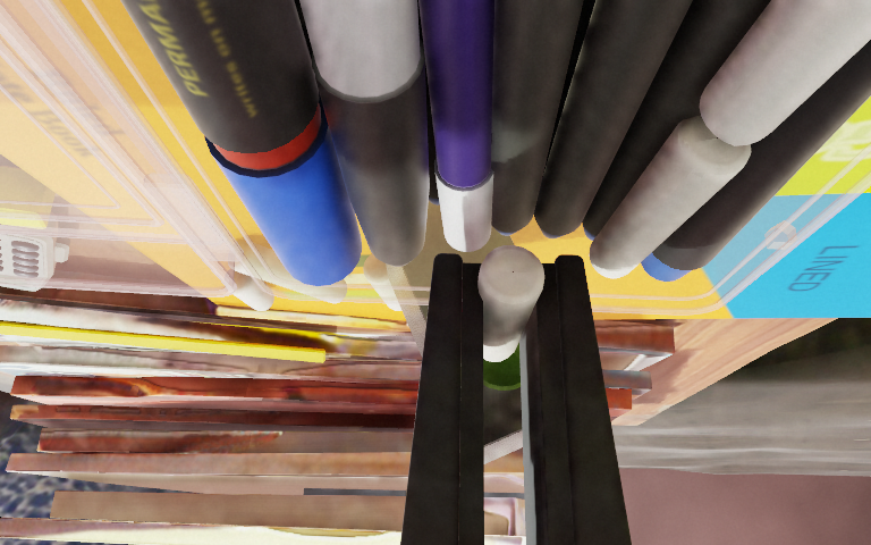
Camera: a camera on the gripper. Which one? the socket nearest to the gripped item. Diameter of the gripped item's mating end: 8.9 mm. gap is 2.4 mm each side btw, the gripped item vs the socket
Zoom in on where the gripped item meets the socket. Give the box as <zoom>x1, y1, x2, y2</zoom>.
<zoom>410, 270, 570, 430</zoom>
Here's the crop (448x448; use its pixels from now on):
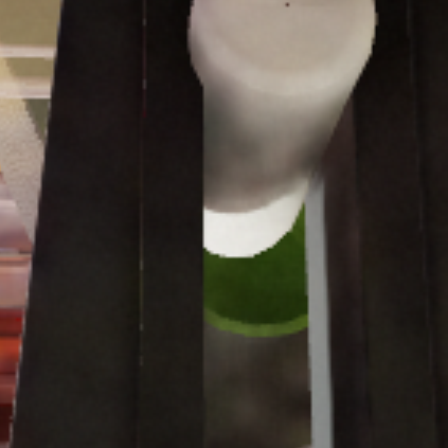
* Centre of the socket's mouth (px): (258, 226)
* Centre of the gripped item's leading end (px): (234, 199)
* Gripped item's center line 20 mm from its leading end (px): (260, 108)
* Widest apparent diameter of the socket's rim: 200 px
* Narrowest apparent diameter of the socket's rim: 190 px
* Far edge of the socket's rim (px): (287, 135)
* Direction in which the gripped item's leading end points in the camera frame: [0.01, 0.35, 0.94]
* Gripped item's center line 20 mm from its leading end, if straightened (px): (261, 106)
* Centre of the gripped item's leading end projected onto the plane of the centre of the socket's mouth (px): (228, 219)
